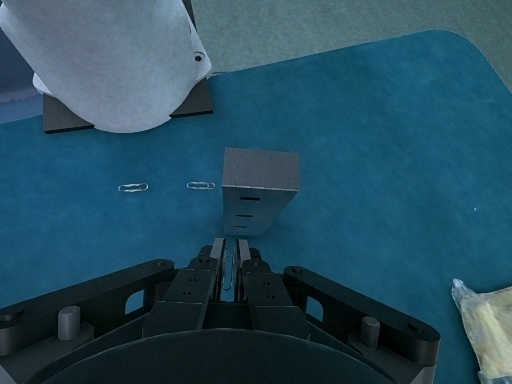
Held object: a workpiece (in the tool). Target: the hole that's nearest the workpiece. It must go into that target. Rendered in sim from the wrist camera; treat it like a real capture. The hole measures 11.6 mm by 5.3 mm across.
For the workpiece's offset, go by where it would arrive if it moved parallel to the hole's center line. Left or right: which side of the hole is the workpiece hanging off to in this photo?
left

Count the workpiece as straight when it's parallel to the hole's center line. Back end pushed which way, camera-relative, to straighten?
Away from the camera.
